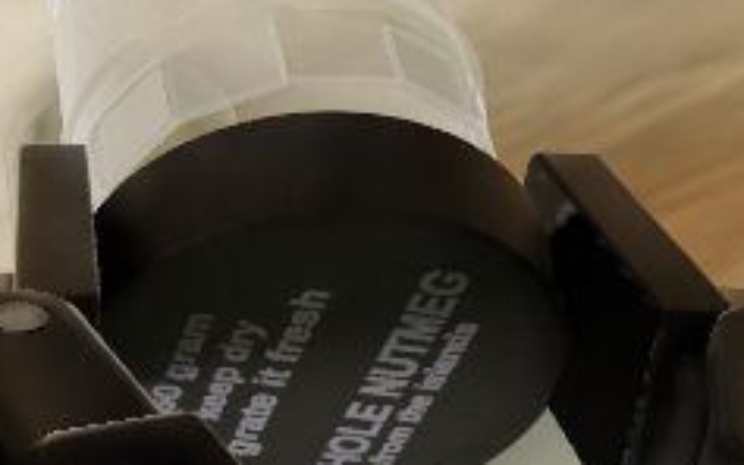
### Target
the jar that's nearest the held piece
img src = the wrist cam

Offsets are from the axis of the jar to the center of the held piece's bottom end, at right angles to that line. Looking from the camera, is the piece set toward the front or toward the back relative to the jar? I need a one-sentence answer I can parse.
It is set toward the back.

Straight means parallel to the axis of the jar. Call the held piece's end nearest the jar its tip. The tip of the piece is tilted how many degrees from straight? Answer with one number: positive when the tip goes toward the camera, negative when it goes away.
-4°

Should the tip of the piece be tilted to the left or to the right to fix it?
The tip should be tilted to the left.

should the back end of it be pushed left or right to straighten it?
right

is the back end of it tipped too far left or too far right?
left
